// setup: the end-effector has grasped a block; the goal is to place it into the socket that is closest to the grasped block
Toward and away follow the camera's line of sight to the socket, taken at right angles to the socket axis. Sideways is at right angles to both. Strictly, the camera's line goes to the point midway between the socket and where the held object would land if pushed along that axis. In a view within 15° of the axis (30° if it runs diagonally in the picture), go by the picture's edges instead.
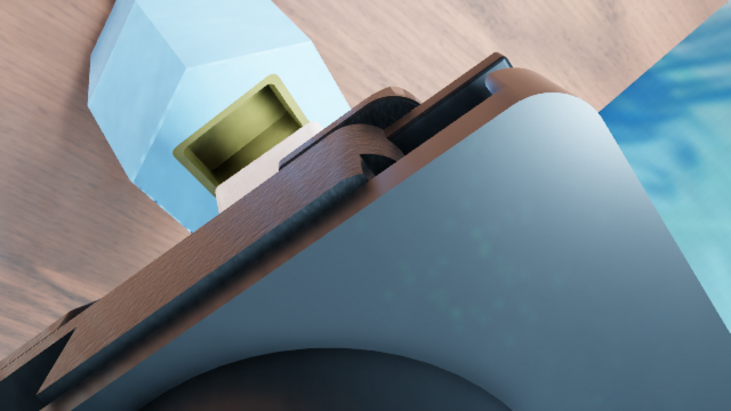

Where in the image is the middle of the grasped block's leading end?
[297, 190]
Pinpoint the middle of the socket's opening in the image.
[252, 147]
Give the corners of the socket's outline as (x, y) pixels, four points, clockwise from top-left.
[180, 151], [271, 80], [315, 144], [235, 206]
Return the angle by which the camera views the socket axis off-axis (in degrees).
45
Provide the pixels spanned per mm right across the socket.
3.5
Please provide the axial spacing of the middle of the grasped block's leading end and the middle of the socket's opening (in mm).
32.5
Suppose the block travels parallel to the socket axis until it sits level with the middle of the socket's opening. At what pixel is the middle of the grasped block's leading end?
[242, 119]
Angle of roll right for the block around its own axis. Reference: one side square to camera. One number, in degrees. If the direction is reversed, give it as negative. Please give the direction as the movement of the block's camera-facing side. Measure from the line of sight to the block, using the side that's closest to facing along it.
-20
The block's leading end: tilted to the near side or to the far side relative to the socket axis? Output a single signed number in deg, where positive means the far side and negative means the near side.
13
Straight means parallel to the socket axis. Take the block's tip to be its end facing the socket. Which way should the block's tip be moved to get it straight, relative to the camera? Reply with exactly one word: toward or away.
toward
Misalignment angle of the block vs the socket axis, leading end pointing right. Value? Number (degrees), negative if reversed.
12
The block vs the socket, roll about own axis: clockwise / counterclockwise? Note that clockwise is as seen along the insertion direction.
Counterclockwise
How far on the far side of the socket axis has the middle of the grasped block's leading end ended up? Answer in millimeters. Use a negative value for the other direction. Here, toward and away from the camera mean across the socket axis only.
-11.1
